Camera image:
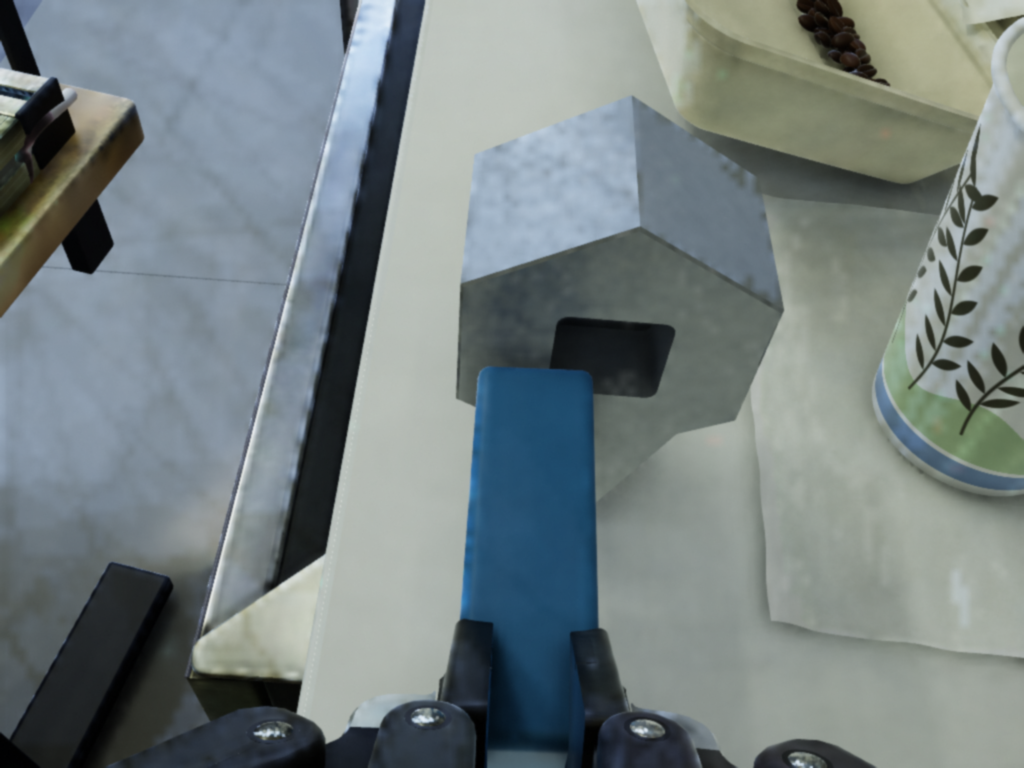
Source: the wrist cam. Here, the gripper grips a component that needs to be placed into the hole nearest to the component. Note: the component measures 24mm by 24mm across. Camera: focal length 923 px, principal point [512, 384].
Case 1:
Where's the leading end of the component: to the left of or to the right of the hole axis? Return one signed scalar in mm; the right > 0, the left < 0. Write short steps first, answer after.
Leading end at [533, 398], hole at [608, 359]
Gap along the axis ≈ 8.2 mm
Pushed straight in, it lands at [534, 369]
Its miss has a component of 73.9 px to the left
Scale that way ≈ 4.52 px/mm
Offset = 73.9 / 4.52 = 16.3 mm
Answer: -16.3
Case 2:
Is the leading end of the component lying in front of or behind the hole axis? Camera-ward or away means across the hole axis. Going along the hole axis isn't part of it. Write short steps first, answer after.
Leading end at [533, 398], hole at [608, 359]
Gap along the axis ≈ 8.2 mm
Pushed straight in, it lands at [534, 369]
Its miss has a component of 10.3 px away from the viewer
Scale that way ≈ 2.89 px/mm
Offset = 10.3 / 2.89 = 3.6 mm
Answer: Behind
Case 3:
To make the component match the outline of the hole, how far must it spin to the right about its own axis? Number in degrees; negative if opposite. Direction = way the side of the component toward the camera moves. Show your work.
Across its leading end, its midline runs from [479, 396] to [587, 400]
Matched to the hole, that would run from [479, 394] to [587, 402]
So it's rolled about 3° to the left
Answer: 3
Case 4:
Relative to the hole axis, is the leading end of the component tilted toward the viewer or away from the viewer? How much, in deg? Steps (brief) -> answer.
Leading end at [533, 398]
50 mm back along its center line: [528, 613]
If it were straight, that would be at [526, 613]
The difference has a component of 0.4 px away from the viewer
At about 2.33 px/mm, that's 0.4 / 2.33 = 0.2 mm
Its back end leans asin(0.2 / 50) = 0° that way
Answer: 0°
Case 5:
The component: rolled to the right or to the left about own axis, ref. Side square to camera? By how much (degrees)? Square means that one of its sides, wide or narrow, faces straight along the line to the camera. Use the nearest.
Right, 1°
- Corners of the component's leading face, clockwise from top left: [479, 361], [592, 366], [583, 431], [480, 427]
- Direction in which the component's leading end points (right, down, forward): [0.04, -0.78, 0.62]
